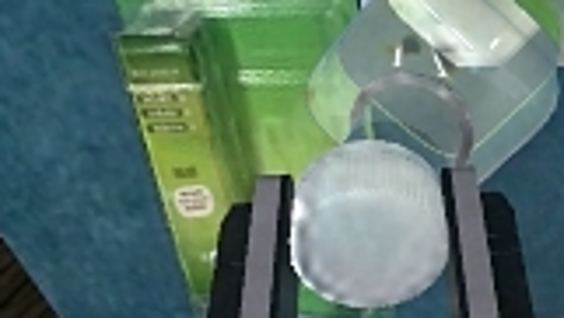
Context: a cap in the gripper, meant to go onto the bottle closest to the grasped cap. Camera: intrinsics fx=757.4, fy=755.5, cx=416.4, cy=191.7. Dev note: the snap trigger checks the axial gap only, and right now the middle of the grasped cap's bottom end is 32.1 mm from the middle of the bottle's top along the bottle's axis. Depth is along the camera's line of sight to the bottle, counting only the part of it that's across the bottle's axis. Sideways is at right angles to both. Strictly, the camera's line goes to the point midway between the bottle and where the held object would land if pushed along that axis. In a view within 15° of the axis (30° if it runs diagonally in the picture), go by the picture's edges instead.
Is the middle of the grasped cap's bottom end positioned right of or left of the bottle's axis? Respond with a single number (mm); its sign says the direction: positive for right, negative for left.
-2.0
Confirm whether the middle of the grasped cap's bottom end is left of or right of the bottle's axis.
Left
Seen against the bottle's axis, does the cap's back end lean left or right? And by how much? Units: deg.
16 deg right
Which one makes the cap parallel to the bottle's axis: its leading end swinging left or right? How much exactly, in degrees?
16 deg right
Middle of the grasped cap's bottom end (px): [369, 201]
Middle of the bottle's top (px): [410, 133]
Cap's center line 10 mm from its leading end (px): [369, 230]
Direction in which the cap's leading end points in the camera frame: [-0.06, -0.60, 0.80]
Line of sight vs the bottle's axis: 30 deg
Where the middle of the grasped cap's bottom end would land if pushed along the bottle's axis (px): [401, 133]
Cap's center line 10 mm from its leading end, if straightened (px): [357, 226]
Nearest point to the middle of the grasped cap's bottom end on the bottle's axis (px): [379, 200]
